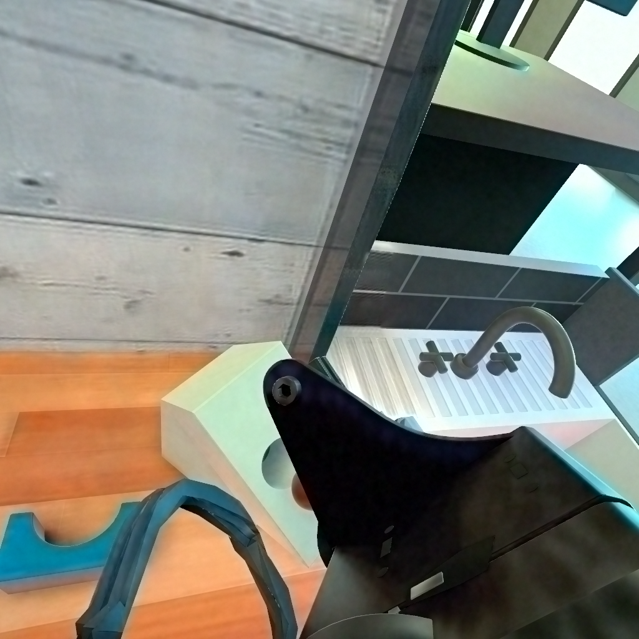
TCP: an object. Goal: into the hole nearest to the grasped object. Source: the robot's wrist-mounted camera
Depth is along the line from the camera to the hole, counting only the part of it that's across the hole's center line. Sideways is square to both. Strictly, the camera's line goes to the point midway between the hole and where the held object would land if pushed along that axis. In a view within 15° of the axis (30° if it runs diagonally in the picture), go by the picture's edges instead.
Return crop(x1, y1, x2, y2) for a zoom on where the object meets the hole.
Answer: crop(210, 400, 360, 550)
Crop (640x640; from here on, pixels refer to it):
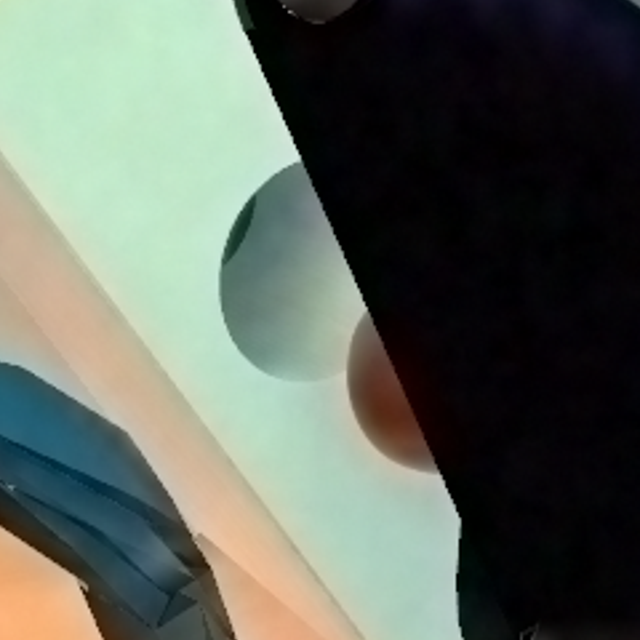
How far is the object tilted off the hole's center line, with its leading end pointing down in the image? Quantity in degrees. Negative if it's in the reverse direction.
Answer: 23
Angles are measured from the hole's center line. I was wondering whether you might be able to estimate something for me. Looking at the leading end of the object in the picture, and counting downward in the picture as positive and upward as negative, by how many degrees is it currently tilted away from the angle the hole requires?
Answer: +23°
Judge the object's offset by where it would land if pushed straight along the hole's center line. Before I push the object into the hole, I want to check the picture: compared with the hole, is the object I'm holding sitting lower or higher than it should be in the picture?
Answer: lower
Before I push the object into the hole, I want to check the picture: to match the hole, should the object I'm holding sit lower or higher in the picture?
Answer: higher
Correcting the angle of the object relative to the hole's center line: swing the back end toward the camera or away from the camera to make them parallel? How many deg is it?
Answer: toward, 6°
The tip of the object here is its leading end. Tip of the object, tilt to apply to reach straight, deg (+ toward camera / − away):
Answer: -6°
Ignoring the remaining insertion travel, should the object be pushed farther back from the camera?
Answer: No.
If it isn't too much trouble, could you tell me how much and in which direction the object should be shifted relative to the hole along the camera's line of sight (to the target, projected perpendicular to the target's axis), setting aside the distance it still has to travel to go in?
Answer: 6.0 mm toward the camera
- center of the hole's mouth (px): (318, 267)
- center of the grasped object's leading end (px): (397, 377)
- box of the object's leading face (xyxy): [338, 292, 453, 466]
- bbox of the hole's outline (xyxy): [219, 155, 411, 382]
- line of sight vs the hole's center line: 31°
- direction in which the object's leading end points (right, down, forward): [-0.73, 0.36, 0.59]
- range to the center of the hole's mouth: 19.3 cm
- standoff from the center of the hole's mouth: 13.1 mm
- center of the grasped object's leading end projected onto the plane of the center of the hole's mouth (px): (335, 343)
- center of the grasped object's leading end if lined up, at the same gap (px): (379, 295)
